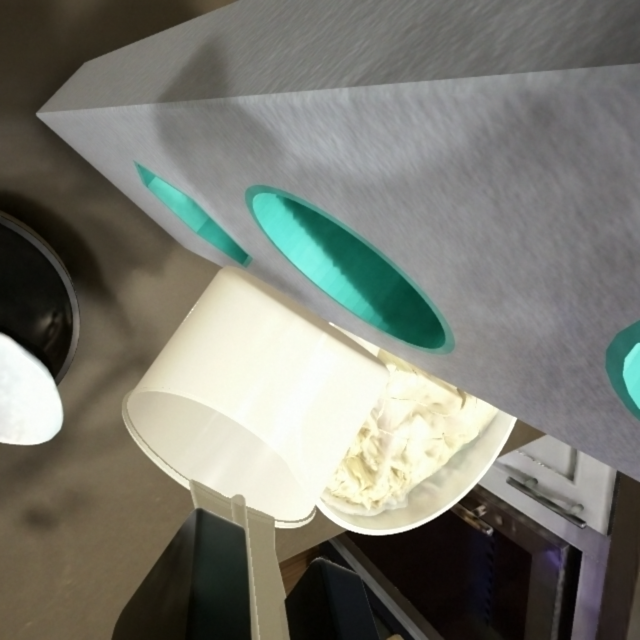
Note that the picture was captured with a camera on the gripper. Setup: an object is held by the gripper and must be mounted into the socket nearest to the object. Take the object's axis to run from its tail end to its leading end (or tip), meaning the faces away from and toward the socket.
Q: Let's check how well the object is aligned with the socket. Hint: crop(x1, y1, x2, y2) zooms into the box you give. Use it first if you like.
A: crop(120, 150, 500, 530)
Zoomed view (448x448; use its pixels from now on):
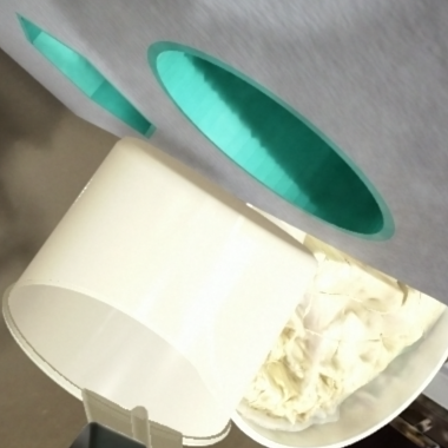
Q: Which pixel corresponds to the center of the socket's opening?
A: (265, 149)
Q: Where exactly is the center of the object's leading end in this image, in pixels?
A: (225, 195)
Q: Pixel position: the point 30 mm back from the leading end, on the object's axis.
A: (139, 326)
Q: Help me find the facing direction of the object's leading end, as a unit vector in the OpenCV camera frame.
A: [0.55, -0.84, -0.05]
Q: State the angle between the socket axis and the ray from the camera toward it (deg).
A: 76 deg
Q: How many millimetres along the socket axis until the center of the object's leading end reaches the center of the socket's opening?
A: 9 mm
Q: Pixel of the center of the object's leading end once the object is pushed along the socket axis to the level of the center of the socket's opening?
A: (252, 160)
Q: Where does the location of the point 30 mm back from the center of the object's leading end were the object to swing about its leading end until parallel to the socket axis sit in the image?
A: (124, 324)
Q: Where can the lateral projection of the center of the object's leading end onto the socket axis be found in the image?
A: (234, 188)
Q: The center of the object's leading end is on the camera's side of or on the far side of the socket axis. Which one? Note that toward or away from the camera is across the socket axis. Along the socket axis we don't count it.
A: Far side
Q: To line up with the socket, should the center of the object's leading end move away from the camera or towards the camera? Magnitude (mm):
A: Towards, 12 mm
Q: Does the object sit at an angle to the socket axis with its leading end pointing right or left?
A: Left
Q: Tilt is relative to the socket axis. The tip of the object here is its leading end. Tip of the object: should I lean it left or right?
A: Right.
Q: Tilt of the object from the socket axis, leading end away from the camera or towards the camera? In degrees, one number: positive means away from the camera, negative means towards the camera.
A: -11
